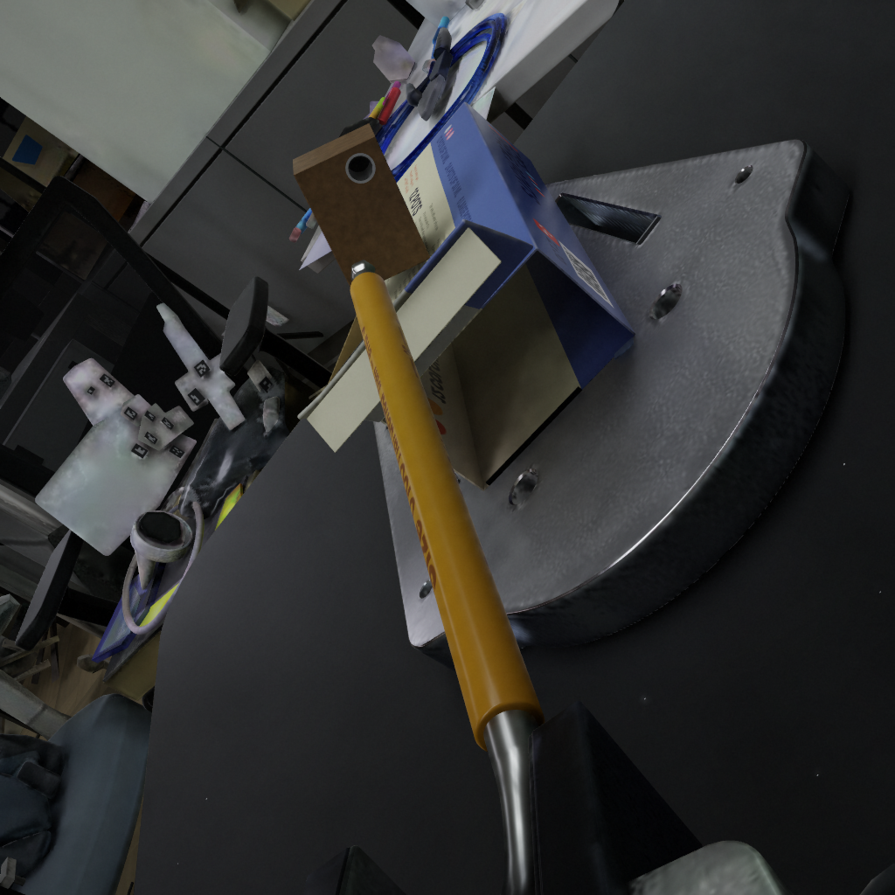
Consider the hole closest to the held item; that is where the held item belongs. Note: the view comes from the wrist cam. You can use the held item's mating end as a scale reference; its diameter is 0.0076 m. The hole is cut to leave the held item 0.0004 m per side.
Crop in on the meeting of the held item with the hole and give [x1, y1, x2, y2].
[190, 70, 470, 350]
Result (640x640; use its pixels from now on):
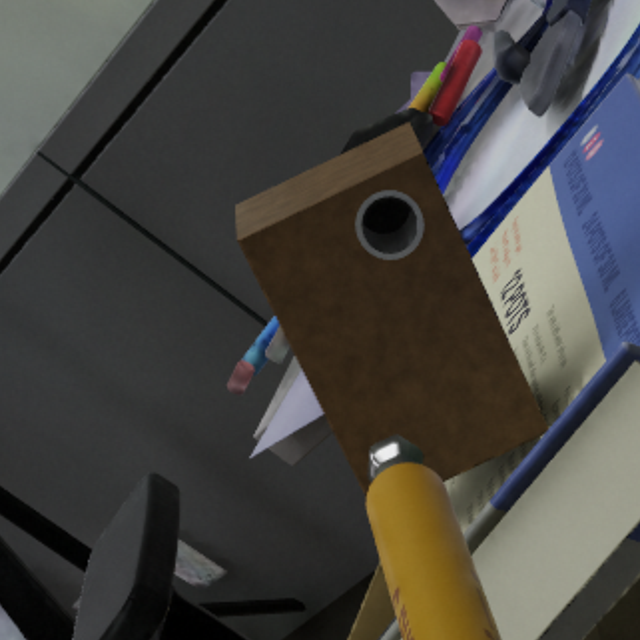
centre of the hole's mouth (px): (389, 225)
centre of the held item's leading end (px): (392, 457)
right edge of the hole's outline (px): (417, 224)
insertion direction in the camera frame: [-0.14, -0.43, 0.89]
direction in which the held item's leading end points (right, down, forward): [-0.18, -0.49, 0.85]
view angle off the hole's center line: 12°
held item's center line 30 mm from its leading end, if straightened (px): (417, 557)
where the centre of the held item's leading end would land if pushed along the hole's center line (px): (327, 185)
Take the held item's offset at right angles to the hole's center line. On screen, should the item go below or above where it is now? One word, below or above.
below
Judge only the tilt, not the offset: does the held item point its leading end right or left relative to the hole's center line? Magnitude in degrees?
left, 2°
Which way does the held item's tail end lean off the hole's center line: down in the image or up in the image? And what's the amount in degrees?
down, 4°
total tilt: 4°
